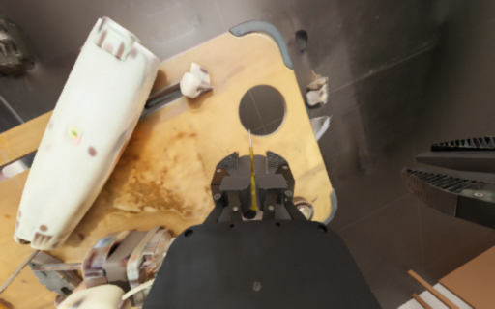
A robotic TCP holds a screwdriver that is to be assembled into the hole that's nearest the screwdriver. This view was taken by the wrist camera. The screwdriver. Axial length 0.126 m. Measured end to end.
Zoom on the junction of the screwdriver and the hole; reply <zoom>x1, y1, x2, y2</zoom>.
<zoom>200, 150, 300, 250</zoom>
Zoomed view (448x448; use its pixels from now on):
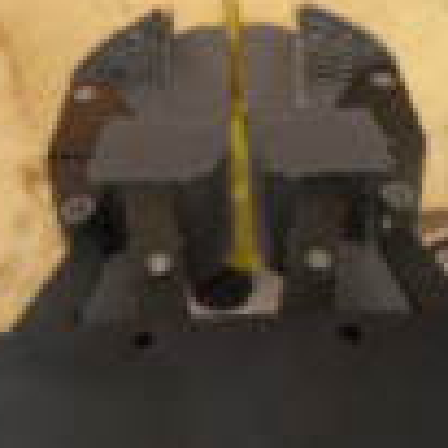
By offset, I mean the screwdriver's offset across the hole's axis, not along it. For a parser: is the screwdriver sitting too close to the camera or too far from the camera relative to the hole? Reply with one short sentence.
It is too far from the camera.
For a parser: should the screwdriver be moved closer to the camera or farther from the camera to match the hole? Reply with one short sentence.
It should be moved closer to the camera.
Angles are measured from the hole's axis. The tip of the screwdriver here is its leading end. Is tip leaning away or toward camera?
toward
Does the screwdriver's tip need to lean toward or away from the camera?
It needs to lean away from the camera.
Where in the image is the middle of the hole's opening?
(221, 284)
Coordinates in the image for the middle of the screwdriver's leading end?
(246, 253)
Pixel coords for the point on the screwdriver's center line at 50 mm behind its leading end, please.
(239, 137)
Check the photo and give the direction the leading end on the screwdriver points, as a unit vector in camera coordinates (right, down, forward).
[0.07, 0.91, 0.41]
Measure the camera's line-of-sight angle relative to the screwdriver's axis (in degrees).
45.8°
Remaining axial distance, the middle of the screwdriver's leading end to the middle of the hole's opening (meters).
0.0022 m
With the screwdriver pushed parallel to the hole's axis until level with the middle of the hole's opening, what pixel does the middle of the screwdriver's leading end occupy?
(246, 257)
